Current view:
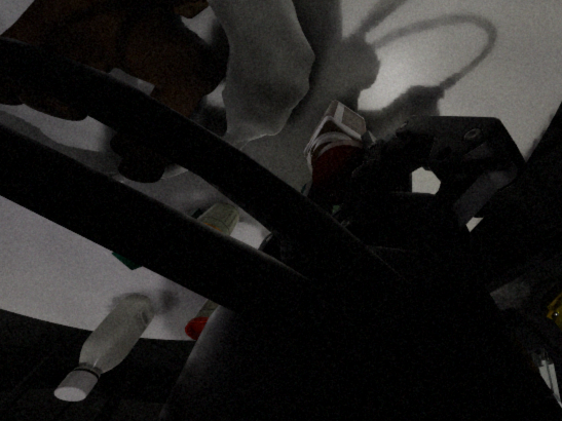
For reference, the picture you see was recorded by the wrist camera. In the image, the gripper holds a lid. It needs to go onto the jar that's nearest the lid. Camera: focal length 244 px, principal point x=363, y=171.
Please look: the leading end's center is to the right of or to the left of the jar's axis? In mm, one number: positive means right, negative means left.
9.9
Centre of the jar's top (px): x=332, y=162
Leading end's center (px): x=345, y=169
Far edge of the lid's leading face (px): x=341, y=197
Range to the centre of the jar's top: 18.3 cm
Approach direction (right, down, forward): [-0.04, -0.44, 0.90]
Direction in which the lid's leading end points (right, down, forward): [-0.05, -0.38, 0.92]
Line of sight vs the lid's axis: 22°
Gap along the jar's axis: 10.7 mm
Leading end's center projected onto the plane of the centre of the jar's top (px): x=346, y=163
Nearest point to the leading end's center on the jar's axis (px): x=331, y=168
